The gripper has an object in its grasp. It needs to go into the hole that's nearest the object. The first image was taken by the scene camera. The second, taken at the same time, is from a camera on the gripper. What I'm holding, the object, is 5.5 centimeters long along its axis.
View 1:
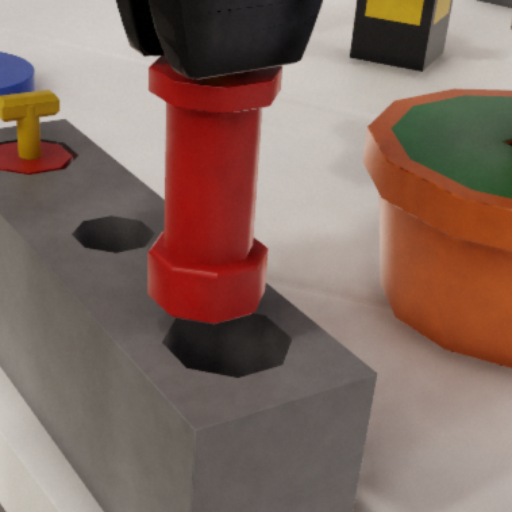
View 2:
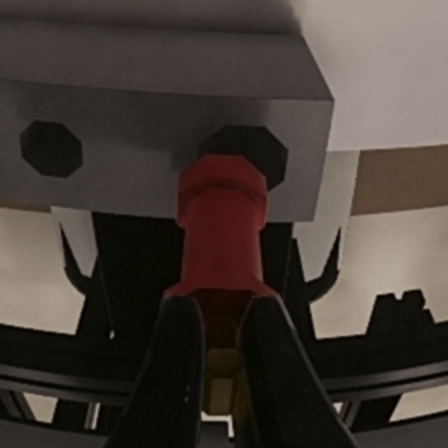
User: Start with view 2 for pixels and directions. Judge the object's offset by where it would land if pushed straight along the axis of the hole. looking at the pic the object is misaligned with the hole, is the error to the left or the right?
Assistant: to the left
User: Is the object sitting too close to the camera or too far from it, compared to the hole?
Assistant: Too far
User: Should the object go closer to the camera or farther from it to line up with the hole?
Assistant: Closer
